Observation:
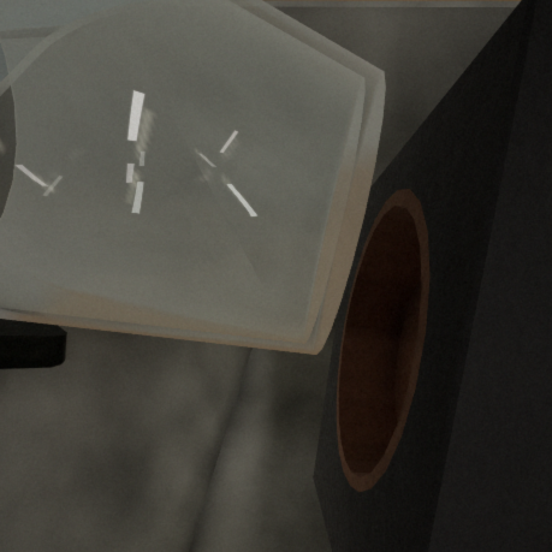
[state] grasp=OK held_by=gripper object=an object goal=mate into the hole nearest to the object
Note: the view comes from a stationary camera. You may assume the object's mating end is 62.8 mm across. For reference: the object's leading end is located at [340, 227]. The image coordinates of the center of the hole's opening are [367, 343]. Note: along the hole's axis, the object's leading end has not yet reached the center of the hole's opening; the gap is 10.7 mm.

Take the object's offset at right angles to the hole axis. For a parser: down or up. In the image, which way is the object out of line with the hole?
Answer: up
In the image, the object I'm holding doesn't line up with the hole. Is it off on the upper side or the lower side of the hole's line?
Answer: upper
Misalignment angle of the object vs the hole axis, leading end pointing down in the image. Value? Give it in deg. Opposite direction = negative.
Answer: 3
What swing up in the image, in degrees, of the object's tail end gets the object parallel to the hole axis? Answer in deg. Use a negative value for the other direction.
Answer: -3
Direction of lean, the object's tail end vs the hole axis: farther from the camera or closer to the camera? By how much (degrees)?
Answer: farther, 1°
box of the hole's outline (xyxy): [338, 205, 421, 477]
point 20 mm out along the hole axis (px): [285, 330]
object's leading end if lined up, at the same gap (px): [325, 337]
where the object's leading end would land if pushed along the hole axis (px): [384, 238]
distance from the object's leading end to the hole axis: 25.5 mm
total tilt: 4°
